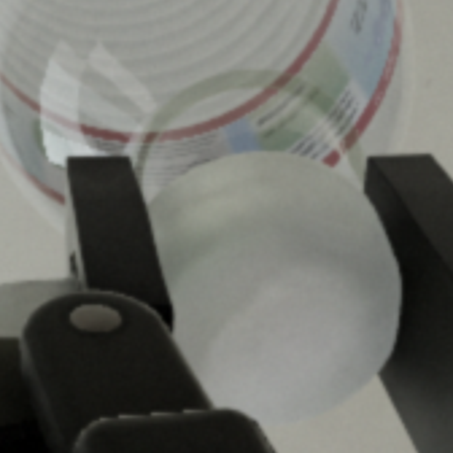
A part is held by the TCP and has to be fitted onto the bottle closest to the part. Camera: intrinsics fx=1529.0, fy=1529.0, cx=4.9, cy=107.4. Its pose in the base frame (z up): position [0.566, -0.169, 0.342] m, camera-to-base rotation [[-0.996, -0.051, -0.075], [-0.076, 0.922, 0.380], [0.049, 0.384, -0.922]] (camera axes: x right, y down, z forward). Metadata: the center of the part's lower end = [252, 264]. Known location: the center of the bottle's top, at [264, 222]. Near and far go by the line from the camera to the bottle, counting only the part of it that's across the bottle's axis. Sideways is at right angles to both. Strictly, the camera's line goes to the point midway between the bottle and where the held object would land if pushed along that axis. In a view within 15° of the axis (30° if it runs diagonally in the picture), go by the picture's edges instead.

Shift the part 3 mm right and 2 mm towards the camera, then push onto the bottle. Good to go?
No. Tilt the part's rear end 3° right and 4° towards the camera, pivoting on its leading end. Then make that move, and guide it straight on.
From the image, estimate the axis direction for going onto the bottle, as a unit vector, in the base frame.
[0.00, 0.00, -1.00]
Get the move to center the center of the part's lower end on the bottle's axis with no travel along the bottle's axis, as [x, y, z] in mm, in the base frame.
[-1.9, -2.9, 0.0]
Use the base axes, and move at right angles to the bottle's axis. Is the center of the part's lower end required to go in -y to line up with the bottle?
Yes
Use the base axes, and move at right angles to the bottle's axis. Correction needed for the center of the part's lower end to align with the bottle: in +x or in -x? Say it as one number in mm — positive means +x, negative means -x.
-2
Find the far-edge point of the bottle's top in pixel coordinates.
[299, 303]
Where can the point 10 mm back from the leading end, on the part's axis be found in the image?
[269, 318]
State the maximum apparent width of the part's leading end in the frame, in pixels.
266
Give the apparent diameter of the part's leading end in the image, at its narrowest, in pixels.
219
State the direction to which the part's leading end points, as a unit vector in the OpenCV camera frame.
[-0.03, -0.45, 0.89]
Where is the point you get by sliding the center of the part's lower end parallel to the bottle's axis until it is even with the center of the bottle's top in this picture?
[244, 244]
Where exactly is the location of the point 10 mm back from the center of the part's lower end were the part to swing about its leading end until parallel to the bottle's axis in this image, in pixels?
[271, 311]
